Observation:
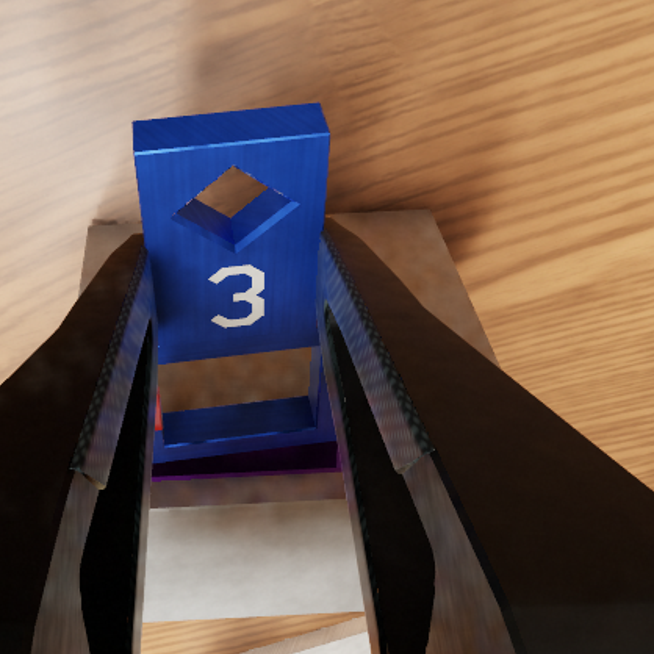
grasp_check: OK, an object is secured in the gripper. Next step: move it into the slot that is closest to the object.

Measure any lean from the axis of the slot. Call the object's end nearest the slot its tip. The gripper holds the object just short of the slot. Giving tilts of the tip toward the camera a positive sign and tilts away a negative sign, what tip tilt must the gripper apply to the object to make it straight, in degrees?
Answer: +10°
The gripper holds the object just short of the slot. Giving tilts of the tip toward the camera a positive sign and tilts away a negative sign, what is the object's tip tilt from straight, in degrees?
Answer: -10°
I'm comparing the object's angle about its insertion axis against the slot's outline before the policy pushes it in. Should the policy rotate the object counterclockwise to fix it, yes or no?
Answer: No.
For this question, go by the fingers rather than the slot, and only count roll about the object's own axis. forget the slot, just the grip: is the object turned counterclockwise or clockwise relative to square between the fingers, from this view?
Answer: counterclockwise
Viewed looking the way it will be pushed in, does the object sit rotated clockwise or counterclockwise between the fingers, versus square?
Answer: counterclockwise
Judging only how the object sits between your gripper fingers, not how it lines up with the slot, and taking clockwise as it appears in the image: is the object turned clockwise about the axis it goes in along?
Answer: No
